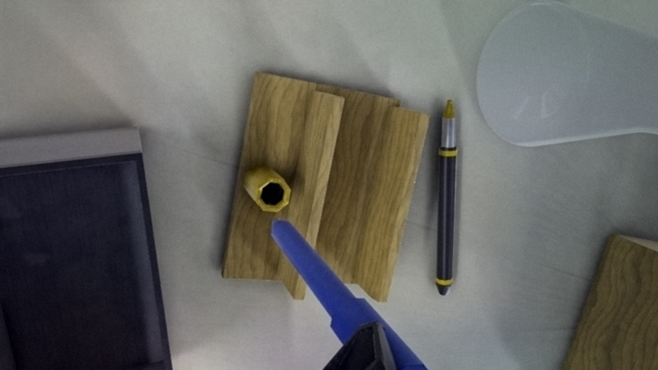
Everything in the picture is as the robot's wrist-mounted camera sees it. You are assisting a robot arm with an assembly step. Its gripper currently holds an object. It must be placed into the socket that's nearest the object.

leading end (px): [274, 221]
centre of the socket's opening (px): [273, 194]
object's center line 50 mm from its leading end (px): [305, 260]
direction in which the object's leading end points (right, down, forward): [-0.33, -0.24, 0.91]
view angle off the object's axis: 23°
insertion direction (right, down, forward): [-0.35, -0.25, 0.90]
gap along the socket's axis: 9 mm
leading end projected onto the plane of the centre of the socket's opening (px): [269, 215]
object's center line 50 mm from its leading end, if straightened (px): [307, 261]
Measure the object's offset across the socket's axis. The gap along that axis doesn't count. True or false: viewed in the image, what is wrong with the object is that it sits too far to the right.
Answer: False
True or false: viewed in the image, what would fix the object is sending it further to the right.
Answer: True
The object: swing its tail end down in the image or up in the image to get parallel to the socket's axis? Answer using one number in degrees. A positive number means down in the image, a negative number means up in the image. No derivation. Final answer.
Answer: +1
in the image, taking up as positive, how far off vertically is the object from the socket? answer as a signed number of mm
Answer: -10 mm
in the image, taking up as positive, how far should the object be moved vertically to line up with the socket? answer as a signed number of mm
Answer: +10 mm
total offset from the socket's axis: 11 mm
